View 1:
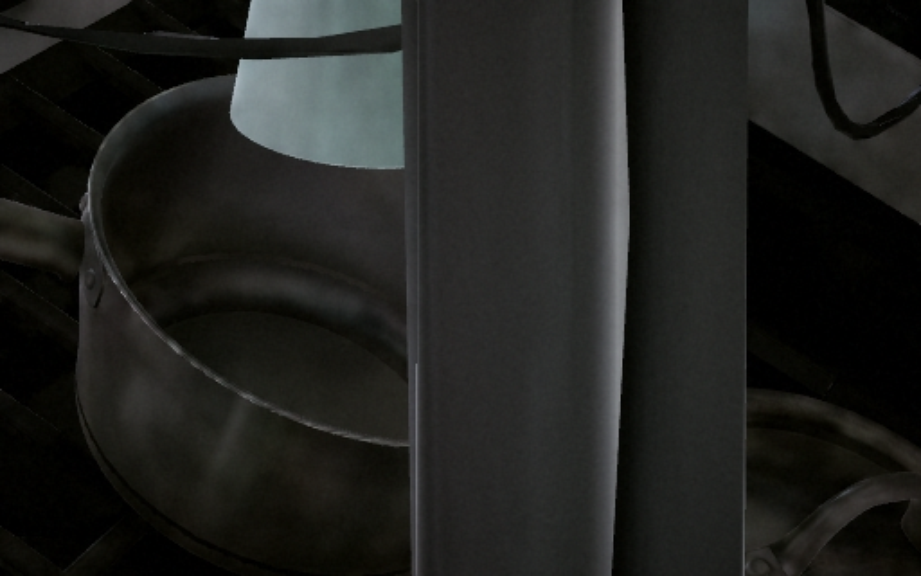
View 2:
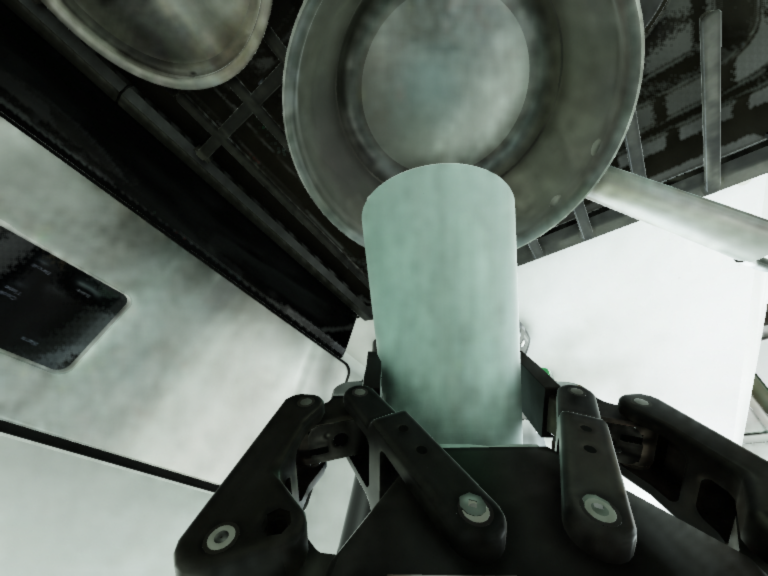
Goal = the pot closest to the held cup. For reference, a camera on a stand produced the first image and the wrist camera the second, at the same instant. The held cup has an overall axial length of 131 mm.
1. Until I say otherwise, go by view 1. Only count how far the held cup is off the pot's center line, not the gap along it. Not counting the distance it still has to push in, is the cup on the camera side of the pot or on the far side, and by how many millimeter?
On the far side, 27.4 mm.

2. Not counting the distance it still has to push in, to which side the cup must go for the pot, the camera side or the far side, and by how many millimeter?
To the camera side, 27.4 mm.

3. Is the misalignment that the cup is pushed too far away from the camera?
Yes

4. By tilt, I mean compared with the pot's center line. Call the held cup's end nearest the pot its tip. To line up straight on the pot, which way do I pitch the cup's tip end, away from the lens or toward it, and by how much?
Away from the lens, 13.3°

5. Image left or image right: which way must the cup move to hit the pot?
Image right

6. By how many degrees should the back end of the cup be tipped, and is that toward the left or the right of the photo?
15.6°, toward the right.

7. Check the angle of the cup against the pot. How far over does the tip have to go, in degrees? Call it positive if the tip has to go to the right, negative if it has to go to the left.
-15.6°
